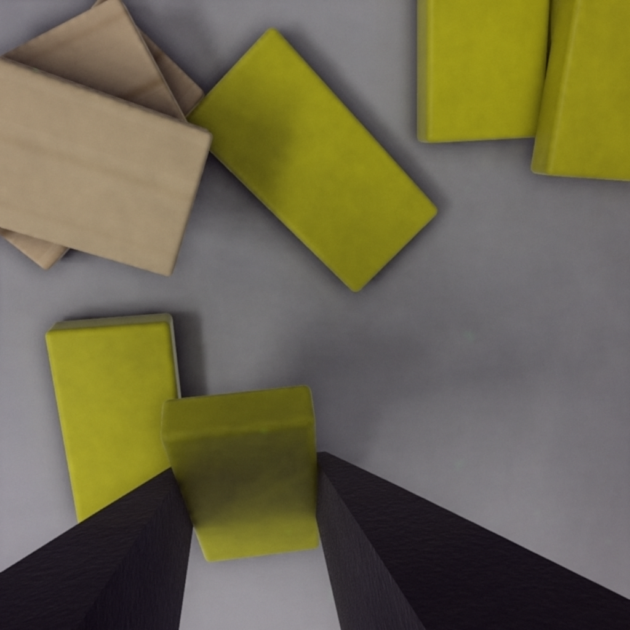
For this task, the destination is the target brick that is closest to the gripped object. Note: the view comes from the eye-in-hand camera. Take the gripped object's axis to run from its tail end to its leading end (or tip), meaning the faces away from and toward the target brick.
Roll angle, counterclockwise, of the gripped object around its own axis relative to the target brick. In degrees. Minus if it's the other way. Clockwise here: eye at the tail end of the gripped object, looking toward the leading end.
4

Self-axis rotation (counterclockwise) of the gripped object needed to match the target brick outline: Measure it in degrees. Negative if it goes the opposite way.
-4

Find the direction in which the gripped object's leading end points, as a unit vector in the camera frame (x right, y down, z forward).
[-0.12, -0.72, 0.69]

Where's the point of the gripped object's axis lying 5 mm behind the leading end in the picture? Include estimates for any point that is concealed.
(252, 492)

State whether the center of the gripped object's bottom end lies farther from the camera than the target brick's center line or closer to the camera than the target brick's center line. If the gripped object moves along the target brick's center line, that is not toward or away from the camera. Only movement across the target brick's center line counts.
closer

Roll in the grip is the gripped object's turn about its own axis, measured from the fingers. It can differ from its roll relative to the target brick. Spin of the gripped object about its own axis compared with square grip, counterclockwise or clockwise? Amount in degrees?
counterclockwise, 2 degrees

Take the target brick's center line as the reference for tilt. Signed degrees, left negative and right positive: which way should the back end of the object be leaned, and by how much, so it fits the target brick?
-4°

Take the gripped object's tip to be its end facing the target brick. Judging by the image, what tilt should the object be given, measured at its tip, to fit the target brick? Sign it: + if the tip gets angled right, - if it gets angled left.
4°

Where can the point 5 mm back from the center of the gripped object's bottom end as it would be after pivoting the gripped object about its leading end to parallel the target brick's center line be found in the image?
(252, 481)

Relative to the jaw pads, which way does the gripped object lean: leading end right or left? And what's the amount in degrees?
0 degrees

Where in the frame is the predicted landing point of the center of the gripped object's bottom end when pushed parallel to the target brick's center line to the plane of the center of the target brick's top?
(247, 427)

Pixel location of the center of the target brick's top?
(120, 436)

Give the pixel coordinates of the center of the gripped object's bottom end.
(250, 465)

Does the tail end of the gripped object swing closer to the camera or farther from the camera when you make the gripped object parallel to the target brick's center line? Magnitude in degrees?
closer, 29 degrees

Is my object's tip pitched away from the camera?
No.

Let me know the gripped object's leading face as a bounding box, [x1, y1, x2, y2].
[161, 381, 315, 528]
